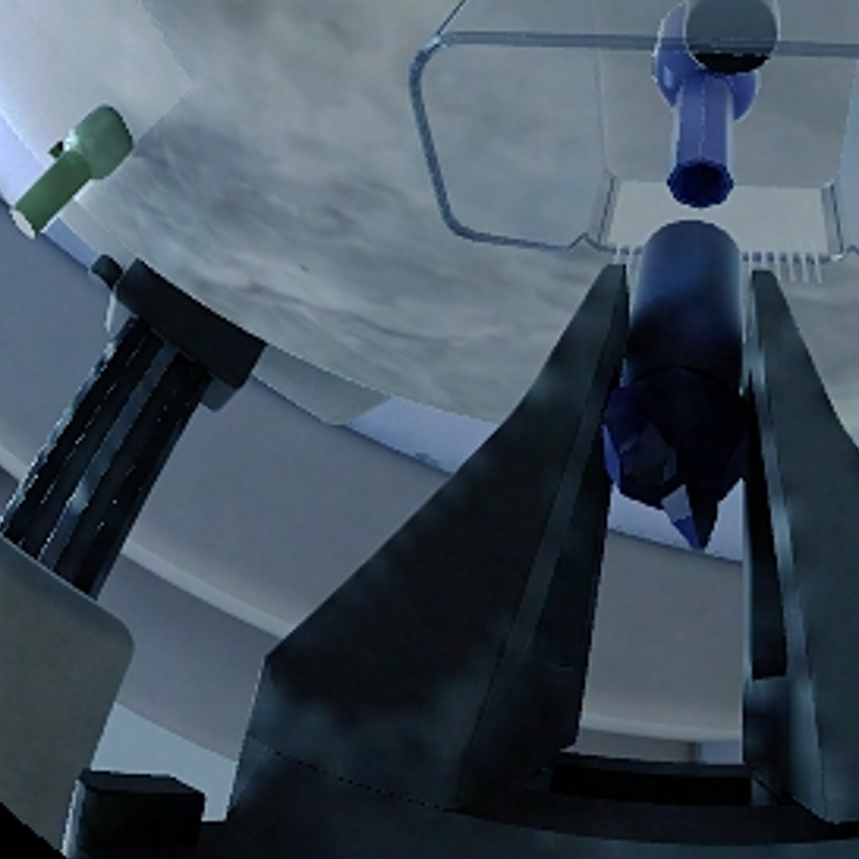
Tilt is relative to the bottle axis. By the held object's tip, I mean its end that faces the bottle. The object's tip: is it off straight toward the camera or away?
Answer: Away, by 14°.
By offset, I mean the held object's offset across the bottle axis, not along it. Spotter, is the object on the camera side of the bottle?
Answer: Yes
